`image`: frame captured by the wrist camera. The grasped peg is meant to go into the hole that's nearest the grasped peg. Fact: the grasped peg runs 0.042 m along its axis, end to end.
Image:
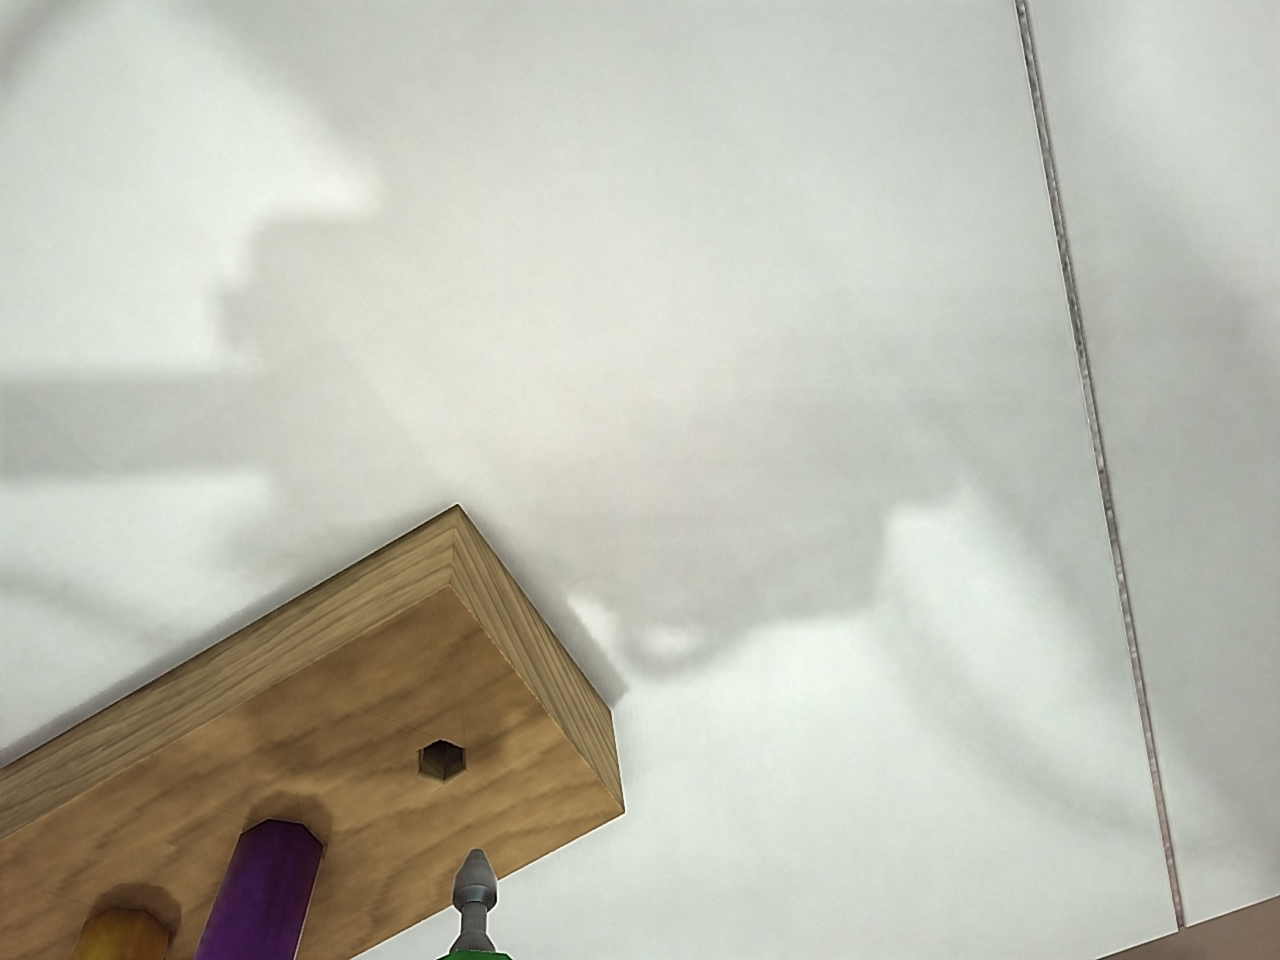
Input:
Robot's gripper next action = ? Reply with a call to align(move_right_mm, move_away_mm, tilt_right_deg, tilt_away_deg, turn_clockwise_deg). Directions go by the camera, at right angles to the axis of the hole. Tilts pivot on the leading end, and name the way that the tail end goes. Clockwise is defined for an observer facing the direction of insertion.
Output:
align(-4.9, 8.7, 0, -6, 0)

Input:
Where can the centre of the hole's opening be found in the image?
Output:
(441, 761)

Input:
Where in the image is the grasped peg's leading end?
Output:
(476, 852)

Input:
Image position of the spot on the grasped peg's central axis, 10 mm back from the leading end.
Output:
(473, 931)

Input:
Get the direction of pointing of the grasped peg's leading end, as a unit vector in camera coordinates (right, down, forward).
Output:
[-0.10, -0.50, 0.86]

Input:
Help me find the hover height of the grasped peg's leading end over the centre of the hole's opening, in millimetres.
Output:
26 mm

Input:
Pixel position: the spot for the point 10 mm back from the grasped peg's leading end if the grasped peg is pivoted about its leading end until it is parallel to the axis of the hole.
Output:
(473, 924)

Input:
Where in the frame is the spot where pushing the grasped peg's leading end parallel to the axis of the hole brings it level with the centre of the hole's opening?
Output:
(482, 709)
